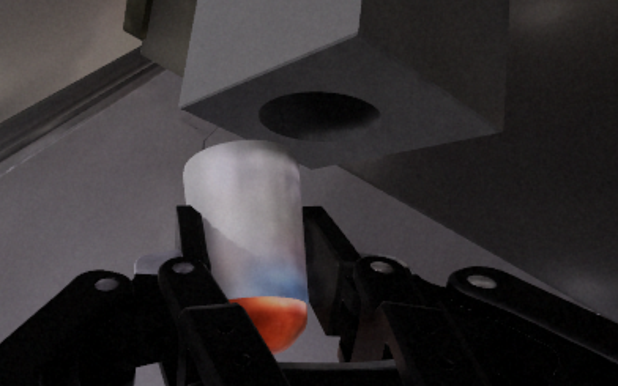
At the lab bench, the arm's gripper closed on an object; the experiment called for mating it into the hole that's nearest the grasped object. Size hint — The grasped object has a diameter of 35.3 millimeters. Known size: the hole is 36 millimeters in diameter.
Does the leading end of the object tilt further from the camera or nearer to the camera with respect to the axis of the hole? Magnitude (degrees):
7° further
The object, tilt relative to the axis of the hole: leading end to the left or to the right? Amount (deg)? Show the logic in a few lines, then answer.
Leading end at [239, 166]
30 mm back along its center line: [247, 257]
If it were straight, that would be at [225, 259]
The difference has a component of 22.6 px to the right
At about 3.43 px/mm, that's 22.6 / 3.43 = 6.6 mm
Its rear end leans asin(6.6 / 30) = 13° that way, so its leading end points to the left
=> 13° left
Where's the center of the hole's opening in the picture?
[317, 119]
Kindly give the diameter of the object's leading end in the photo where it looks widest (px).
115
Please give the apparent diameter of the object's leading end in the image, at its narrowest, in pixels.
50
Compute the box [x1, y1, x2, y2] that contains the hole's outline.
[258, 91, 381, 141]
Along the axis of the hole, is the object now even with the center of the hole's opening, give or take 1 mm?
No
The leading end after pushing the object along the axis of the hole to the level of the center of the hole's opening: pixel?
[247, 113]
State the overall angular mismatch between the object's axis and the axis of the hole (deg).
14
